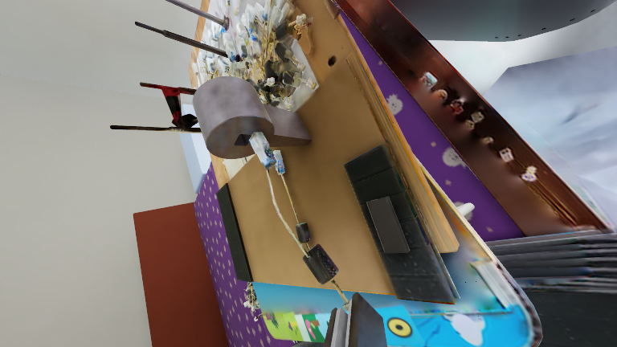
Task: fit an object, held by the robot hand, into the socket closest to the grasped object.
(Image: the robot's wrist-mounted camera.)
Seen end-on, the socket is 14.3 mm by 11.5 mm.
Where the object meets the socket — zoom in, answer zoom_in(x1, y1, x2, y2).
zoom_in(210, 100, 310, 200)
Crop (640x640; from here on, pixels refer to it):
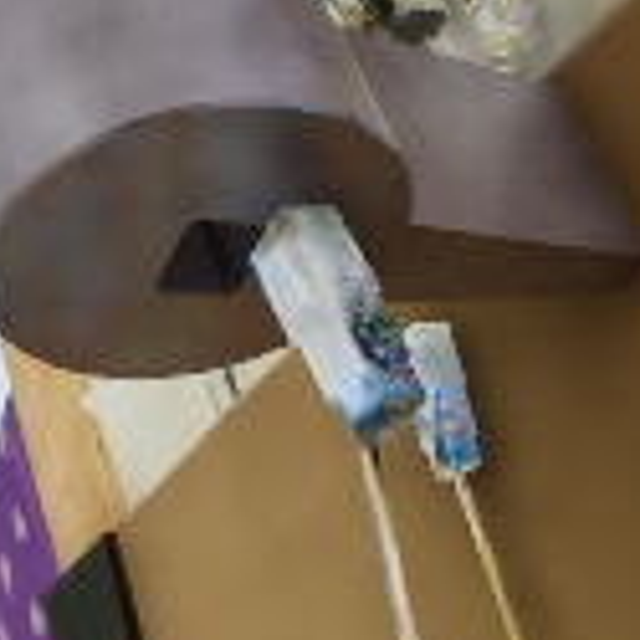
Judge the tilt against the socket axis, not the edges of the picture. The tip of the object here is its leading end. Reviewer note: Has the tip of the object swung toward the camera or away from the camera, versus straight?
The tip has swung 2° toward the camera.
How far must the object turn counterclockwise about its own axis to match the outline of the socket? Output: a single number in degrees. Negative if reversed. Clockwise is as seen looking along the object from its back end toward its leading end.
-1
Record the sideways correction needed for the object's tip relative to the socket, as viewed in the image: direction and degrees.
Right, 6°
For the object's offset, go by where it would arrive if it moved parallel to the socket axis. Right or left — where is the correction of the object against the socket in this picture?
Left
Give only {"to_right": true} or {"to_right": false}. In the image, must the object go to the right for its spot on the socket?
{"to_right": false}
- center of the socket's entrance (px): (214, 259)
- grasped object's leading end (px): (290, 233)
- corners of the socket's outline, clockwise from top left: (190, 219), (277, 225), (235, 295), (150, 293)
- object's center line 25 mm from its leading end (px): (379, 389)
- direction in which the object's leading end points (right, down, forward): [-0.51, -0.82, 0.26]
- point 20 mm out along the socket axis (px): (267, 389)
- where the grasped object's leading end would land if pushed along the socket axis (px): (288, 229)
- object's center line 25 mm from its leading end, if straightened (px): (360, 394)
